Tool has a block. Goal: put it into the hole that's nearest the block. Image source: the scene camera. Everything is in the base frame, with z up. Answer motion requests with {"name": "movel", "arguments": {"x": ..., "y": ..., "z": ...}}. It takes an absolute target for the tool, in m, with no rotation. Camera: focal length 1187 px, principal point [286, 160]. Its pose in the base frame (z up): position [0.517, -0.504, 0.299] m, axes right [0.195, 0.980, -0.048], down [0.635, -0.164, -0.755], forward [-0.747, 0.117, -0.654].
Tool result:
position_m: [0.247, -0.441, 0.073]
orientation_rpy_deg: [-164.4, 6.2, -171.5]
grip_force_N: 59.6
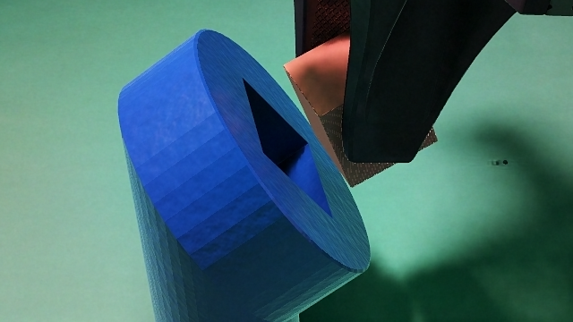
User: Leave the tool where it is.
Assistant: {"name": "movel", "arguments": {"x": 0.247, "y": -0.441, "z": 0.073}}
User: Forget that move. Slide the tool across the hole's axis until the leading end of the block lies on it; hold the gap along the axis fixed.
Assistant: {"name": "movel", "arguments": {"x": 0.250, "y": -0.442, "z": 0.075}}
